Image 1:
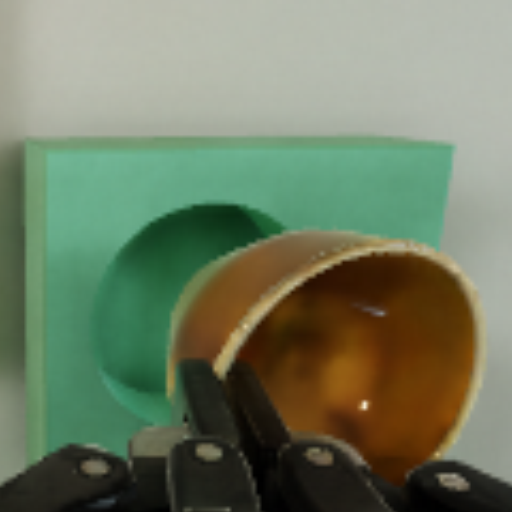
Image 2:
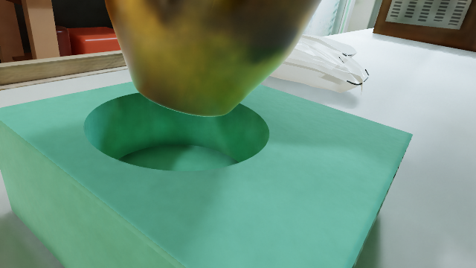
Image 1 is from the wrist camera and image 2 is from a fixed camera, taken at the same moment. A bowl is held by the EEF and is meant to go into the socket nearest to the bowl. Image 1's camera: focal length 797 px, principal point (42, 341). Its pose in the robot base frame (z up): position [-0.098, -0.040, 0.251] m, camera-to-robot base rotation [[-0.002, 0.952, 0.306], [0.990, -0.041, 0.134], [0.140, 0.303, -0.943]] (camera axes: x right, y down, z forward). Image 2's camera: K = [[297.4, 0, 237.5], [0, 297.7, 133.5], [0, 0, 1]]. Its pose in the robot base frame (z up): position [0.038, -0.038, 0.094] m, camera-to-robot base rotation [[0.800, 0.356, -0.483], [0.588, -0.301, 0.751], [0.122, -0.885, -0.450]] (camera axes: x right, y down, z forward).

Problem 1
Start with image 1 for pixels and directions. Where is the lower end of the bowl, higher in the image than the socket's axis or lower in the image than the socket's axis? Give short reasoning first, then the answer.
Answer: Leading end at (229, 316), socket at (206, 321)
Gap along the axis ≈ 7.0 mm
Pushed straight in, it lands at (220, 309)
Its miss has a component of 12.2 px up in the image
Scale that way ≈ 3.43 px/mm
Offset = 12.2 / 3.43 = 3.6 mm
=> higher

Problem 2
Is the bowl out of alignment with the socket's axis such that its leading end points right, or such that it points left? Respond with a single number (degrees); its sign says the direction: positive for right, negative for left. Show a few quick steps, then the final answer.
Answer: Leading end at (229, 316)
50 mm back along its center line: (349, 398)
If it were straight, that would be at (314, 380)
The difference has a component of 40.6 px right
At about 4.38 px/mm, that's 40.6 / 4.38 = 9.3 mm
Its rear end leans asin(9.3 / 50) = 11° that way, so its leading end points left
=> -11

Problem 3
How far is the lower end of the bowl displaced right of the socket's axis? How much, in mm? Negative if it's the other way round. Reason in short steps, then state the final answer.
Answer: Leading end at (229, 316), socket at (206, 321)
Gap along the axis ≈ 7.0 mm
Pushed straight in, it lands at (220, 309)
Its miss has a component of 12.9 px right
Scale that way ≈ 3.43 px/mm
Offset = 12.9 / 3.43 = 3.8 mm
=> 3.8

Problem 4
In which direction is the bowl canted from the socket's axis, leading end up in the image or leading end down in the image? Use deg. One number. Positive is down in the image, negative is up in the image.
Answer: -6
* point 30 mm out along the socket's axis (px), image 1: (247, 356)
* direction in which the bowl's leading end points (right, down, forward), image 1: [-0.32, -0.39, 0.86]
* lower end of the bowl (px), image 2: (183, 98)
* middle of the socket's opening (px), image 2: (182, 120)
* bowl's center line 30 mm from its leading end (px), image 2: (204, 18)
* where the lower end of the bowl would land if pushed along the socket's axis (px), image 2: (182, 114)
